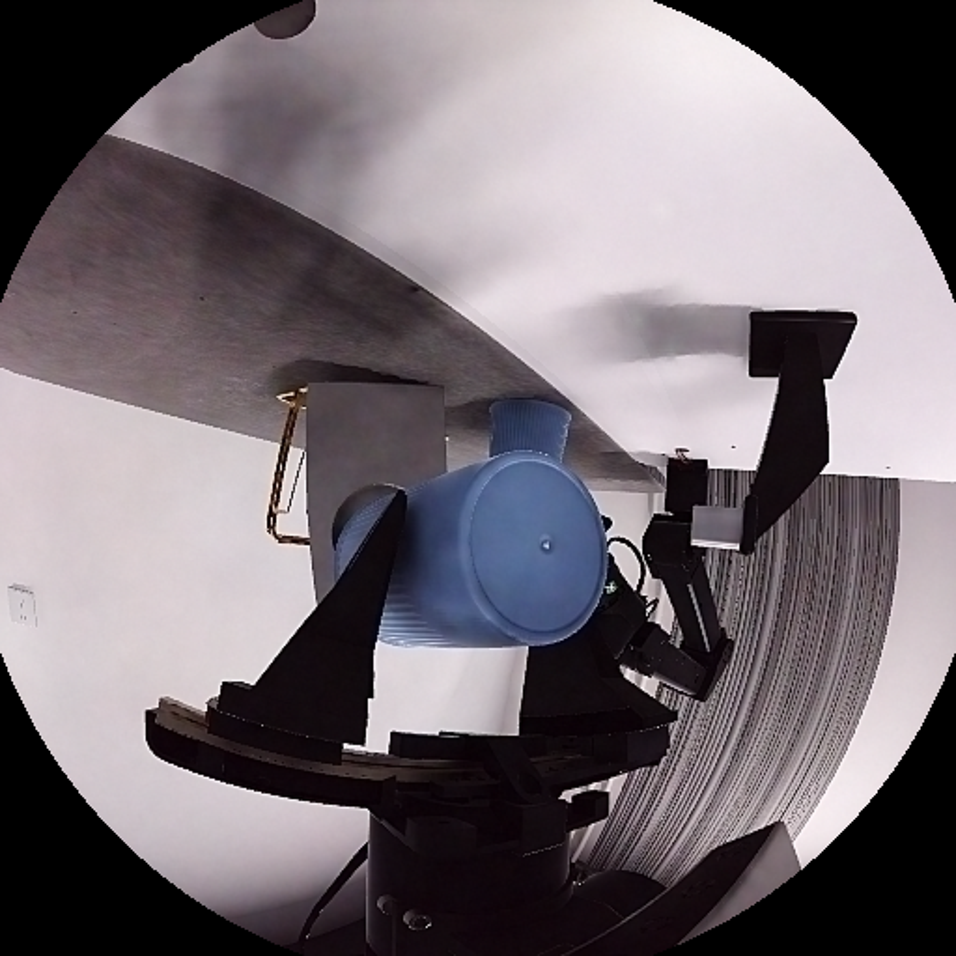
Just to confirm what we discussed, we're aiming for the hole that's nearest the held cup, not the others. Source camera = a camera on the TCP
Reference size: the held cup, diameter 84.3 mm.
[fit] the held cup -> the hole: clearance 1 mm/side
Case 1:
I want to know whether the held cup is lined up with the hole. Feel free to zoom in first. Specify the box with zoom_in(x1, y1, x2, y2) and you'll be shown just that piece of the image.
zoom_in(230, 440, 570, 780)
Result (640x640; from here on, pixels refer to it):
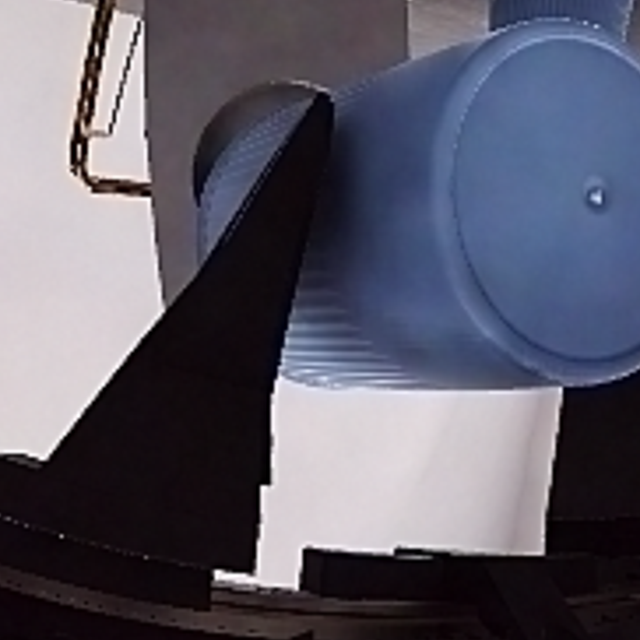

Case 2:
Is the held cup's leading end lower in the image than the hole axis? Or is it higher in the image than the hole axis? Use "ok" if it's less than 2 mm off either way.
lower

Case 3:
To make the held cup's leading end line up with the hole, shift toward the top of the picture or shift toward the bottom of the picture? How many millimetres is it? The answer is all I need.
7.8 mm up

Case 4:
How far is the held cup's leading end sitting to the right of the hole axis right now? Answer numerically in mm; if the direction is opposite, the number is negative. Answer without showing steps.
-3.9

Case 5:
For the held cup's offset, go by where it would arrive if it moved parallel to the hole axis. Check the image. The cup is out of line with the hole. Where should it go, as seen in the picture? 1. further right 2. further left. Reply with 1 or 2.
1

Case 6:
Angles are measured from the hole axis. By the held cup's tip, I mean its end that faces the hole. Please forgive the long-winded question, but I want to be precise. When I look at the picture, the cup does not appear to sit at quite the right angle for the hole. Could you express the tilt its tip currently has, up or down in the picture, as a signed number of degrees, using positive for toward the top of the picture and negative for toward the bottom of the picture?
-14°

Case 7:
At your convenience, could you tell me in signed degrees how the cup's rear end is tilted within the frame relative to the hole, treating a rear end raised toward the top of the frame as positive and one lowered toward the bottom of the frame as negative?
+14°

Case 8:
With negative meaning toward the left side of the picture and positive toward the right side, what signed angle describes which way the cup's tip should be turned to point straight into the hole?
+7°
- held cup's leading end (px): (341, 242)
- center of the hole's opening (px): (289, 177)
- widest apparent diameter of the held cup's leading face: 290 px
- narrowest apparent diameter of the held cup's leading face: 270 px
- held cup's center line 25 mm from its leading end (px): (375, 236)
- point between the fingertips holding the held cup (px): (473, 167)
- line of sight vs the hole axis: 11 deg
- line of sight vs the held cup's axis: 21 deg
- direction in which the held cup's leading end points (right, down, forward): [-0.52, 0.29, 0.80]
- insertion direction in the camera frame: [-0.43, 0.05, 0.90]
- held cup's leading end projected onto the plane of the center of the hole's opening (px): (281, 195)
